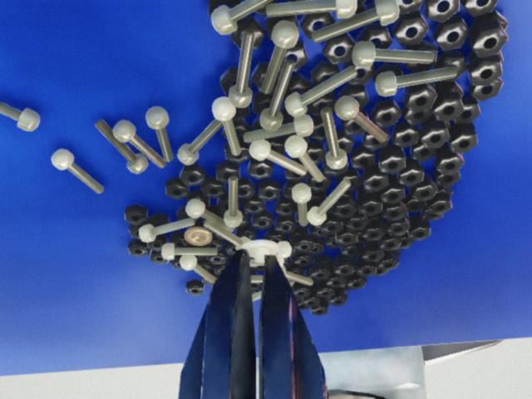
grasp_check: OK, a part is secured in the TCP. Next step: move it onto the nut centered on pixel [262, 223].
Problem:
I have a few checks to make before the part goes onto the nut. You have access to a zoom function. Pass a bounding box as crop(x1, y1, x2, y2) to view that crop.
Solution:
crop(200, 170, 320, 290)
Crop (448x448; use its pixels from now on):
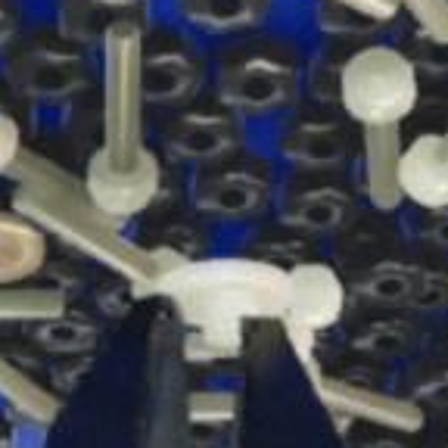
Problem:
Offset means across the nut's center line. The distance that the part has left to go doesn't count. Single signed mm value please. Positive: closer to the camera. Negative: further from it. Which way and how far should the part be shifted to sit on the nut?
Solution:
-5.4
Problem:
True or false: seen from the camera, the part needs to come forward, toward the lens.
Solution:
False
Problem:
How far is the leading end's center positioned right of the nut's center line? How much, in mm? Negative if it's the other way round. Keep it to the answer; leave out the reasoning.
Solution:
-0.6
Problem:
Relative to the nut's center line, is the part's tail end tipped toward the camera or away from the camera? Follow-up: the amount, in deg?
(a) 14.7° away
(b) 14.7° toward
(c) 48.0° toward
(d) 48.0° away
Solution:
a
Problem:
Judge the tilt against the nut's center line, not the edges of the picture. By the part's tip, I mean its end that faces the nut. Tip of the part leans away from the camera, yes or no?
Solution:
No
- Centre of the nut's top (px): [231, 198]
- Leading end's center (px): [224, 285]
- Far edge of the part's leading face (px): [224, 309]
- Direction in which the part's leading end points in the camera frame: [-0.03, -0.89, 0.46]
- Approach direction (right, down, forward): [0.00, -0.74, 0.67]
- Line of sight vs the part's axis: 68.1°
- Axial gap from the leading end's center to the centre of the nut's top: 14.1 mm
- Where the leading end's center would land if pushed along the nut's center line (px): [225, 161]
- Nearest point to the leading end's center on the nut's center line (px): [231, 321]
